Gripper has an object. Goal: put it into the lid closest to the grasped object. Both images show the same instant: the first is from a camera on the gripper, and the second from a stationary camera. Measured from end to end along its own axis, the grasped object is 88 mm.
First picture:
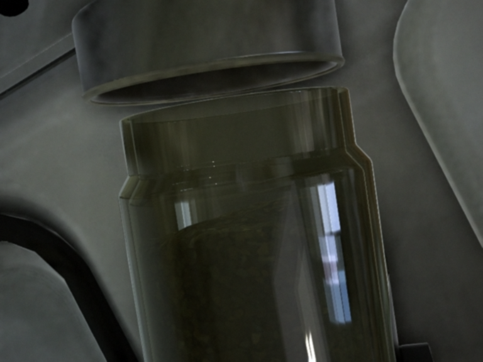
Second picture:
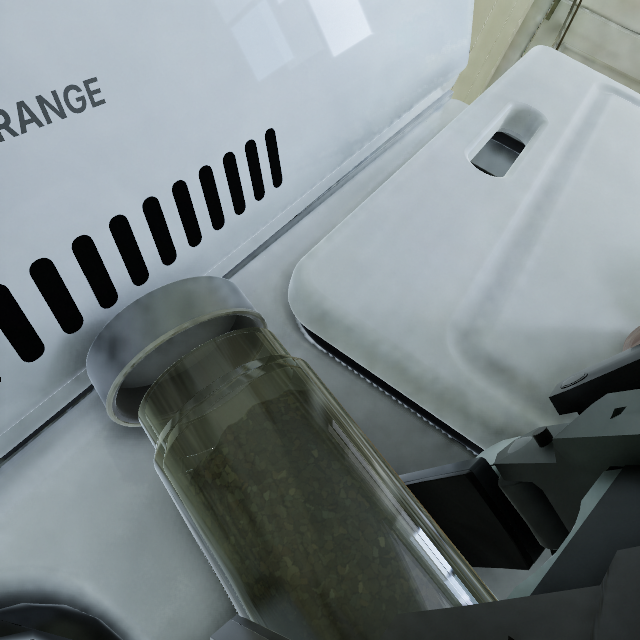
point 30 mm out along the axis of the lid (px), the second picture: (257, 465)
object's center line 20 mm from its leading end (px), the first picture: (250, 216)
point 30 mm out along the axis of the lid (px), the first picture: (239, 250)
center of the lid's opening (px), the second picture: (194, 371)
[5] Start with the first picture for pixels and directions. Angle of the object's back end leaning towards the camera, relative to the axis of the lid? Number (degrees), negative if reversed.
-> 1
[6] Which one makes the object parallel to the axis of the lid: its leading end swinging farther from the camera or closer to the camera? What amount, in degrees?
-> 1° closer
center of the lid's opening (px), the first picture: (213, 84)
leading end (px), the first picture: (233, 105)
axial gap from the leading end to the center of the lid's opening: 4.1 mm
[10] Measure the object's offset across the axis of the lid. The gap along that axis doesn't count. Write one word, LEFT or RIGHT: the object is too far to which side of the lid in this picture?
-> RIGHT
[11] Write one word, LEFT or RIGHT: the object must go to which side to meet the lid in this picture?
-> LEFT
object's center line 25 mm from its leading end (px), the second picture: (264, 456)
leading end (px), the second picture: (211, 379)
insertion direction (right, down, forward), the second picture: [-0.60, -0.71, 0.36]
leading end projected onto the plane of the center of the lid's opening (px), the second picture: (203, 367)
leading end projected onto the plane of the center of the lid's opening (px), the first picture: (230, 82)
